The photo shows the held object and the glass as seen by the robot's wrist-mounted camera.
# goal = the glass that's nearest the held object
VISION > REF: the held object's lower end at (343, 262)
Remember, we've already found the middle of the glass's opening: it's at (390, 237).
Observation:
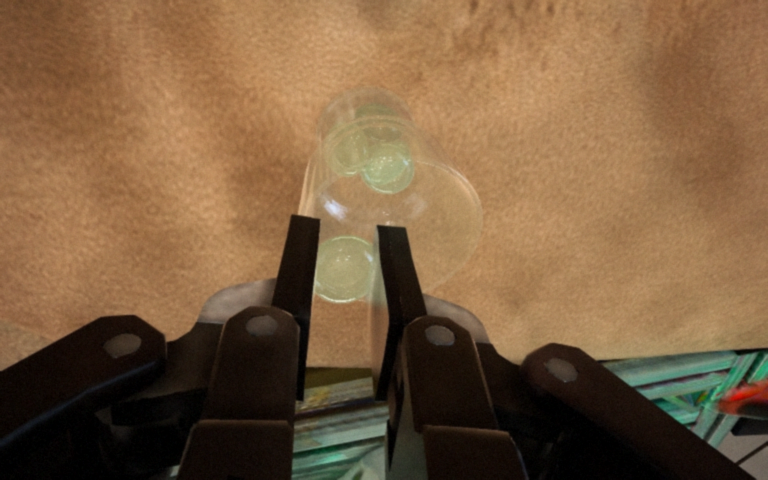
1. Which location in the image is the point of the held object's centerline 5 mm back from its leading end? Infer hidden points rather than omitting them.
(344, 273)
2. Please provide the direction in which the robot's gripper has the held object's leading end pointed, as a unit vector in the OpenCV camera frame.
[-0.12, -0.50, 0.86]
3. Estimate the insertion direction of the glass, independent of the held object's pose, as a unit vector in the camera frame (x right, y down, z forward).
[-0.14, -0.65, 0.75]
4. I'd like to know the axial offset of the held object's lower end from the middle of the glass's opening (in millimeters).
11.4 mm
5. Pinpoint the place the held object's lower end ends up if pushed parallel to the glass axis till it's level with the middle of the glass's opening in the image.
(339, 232)
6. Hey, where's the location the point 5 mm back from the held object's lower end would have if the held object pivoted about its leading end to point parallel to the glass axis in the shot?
(345, 276)
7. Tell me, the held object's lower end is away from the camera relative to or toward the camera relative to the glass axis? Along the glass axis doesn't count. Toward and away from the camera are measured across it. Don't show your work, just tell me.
toward
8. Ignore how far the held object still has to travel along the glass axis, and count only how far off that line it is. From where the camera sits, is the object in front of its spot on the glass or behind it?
in front
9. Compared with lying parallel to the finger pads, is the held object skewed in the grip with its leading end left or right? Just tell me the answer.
left
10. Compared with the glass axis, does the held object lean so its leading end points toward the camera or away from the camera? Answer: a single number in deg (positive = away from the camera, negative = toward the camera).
11
